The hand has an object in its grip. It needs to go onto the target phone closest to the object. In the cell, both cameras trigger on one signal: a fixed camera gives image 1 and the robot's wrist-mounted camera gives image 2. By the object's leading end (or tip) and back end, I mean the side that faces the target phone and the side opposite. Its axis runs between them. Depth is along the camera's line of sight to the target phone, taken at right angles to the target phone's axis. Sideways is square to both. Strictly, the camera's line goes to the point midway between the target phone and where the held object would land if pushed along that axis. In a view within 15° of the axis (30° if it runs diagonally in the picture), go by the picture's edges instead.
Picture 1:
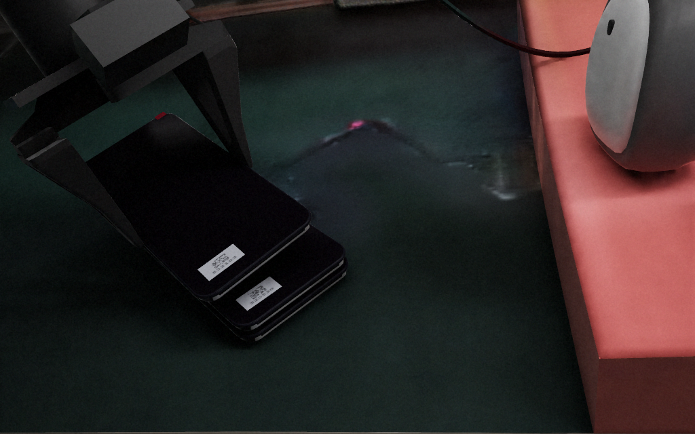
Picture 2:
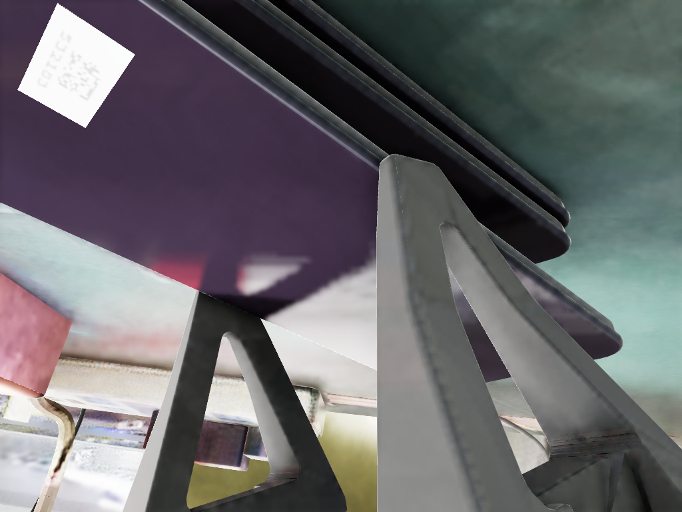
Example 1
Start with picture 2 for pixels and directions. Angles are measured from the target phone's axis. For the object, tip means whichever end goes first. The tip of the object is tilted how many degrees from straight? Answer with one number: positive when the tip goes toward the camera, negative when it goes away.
-6°

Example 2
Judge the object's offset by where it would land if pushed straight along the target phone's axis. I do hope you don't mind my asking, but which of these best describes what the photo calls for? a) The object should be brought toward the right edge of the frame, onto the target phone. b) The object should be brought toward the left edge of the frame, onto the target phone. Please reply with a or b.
b

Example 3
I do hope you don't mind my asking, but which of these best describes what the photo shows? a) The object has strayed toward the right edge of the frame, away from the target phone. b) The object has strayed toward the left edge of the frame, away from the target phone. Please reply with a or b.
a
